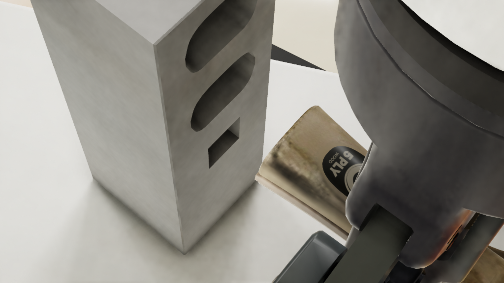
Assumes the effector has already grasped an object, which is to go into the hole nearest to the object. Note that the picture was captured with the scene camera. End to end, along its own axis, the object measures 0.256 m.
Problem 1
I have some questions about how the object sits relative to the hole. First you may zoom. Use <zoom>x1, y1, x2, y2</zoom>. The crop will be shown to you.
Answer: <zoom>120, 0, 390, 270</zoom>
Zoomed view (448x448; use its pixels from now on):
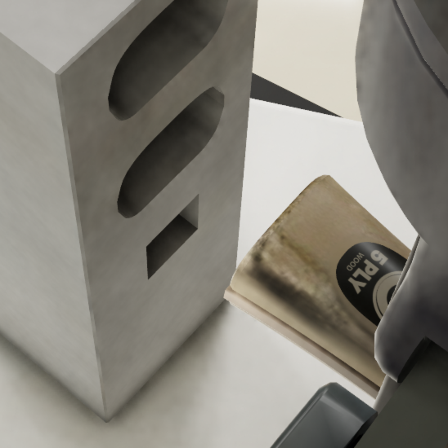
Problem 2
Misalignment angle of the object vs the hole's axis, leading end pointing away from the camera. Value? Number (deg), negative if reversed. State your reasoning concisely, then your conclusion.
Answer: If it were straight, the object would be seen about 76° from end-on
It's seen about 80° from end-on
Its rear end leans 80 - 76 = 4° away from the camera, so its leading end points towards the camera
So: -4
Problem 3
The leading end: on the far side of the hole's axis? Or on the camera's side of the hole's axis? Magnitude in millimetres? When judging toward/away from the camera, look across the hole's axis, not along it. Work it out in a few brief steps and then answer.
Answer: Leading end at (273, 234), hole at (171, 152)
Gap along the axis ≈ 28.7 mm
Pushed straight in, it lands at (169, 154)
Its miss has a component of 0.8 px towards the camera
Scale that way ≈ 1.57 px/mm
Offset = 0.8 / 1.57 = 0.5 mm
So: camera's side, 0.5 mm
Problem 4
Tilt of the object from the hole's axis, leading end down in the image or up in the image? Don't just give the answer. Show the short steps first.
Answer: Leading end at (273, 234)
20 mm back along its center line: (348, 294)
If it were straight, that would be at (349, 291)
The difference has a component of 2.8 px down in the image
At about 4.91 px/mm, that's 2.8 / 4.91 = 0.6 mm
Its rear end leans asin(0.6 / 20) = 2° that way, so its leading end points up in the image
So: up
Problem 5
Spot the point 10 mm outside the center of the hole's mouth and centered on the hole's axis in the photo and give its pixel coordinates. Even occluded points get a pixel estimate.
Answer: (207, 180)
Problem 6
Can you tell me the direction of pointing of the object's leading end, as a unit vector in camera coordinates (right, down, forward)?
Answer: [-0.76, -0.62, 0.21]
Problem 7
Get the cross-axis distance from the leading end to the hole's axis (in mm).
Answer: 0.8 mm
